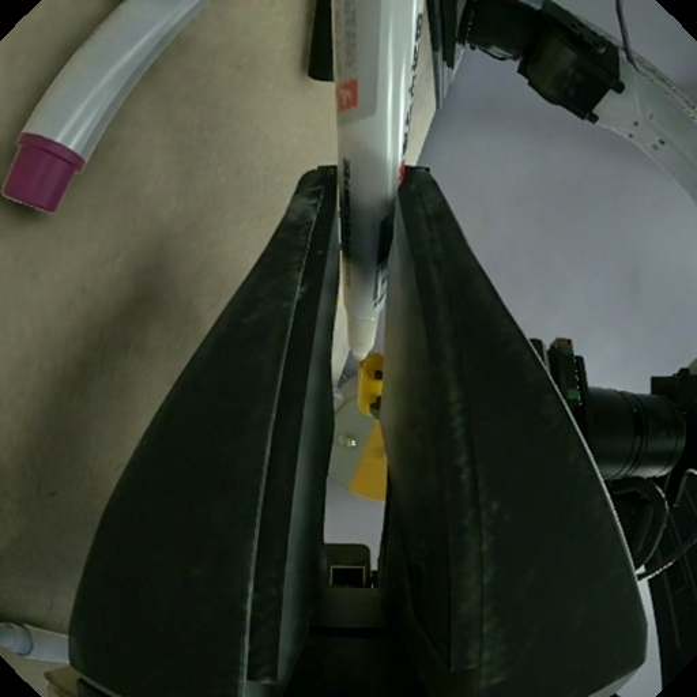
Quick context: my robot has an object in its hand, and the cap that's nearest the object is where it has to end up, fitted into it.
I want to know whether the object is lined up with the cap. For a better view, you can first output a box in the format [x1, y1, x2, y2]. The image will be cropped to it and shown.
[300, 300, 440, 440]
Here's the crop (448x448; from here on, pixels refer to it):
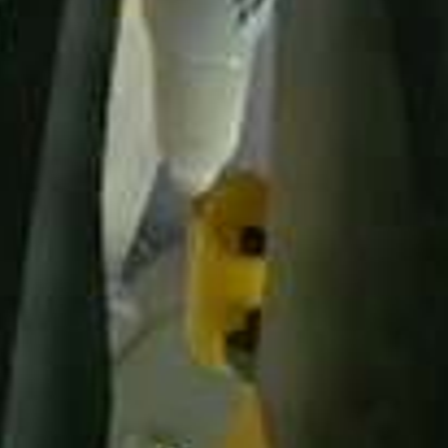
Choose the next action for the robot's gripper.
Shift the object 6.3 mm to the right. Then slide it straight in.
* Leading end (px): (192, 194)
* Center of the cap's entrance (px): (250, 215)
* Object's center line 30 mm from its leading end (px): (202, 33)
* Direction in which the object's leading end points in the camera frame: [0.00, 0.46, 0.89]
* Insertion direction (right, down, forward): [0.01, 0.45, 0.89]
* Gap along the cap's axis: 0.8 mm
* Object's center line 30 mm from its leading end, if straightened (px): (199, 34)
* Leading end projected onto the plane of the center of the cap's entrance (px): (192, 197)
